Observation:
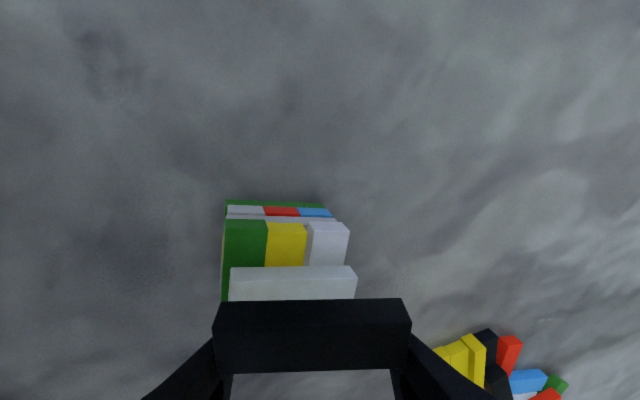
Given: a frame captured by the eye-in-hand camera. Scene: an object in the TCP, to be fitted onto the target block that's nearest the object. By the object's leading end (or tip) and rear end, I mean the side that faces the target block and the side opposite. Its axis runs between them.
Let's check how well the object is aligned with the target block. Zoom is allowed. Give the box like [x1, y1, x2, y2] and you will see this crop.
[170, 90, 480, 400]
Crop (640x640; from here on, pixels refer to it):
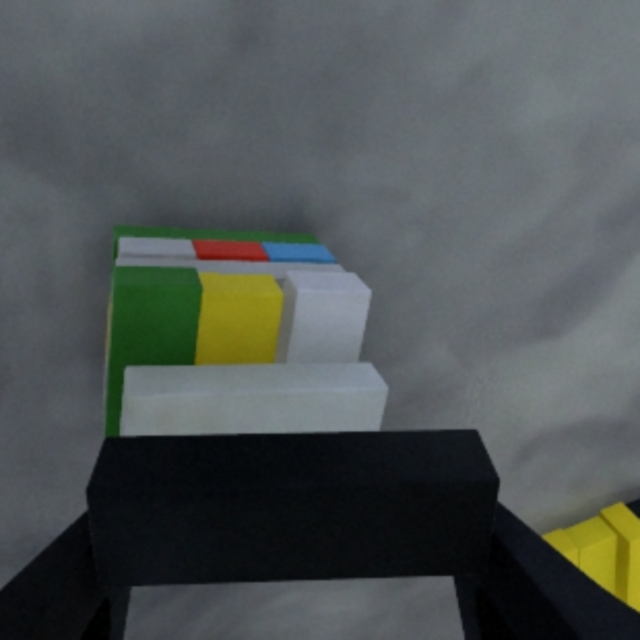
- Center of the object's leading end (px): (293, 477)
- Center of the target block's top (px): (240, 329)
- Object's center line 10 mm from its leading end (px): (296, 534)
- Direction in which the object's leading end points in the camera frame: [-0.05, -0.36, 0.93]
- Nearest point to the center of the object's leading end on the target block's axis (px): (296, 464)
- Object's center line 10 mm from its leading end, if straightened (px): (314, 531)
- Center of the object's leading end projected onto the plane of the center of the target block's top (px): (238, 339)

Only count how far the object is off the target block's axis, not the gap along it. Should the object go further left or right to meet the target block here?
right

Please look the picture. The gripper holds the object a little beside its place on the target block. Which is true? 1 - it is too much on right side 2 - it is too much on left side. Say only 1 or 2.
2

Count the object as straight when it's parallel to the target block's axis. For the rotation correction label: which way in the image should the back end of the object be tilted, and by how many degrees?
Right, 14°

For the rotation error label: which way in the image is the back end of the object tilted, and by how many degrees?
Left, 14°

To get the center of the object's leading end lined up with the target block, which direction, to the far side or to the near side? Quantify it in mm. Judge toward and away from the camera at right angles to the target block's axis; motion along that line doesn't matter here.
Near side, 2.0 mm

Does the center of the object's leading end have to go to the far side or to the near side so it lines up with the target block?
Near side

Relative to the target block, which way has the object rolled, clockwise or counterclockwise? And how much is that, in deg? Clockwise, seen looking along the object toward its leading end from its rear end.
Counterclockwise, 8°
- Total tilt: 14°
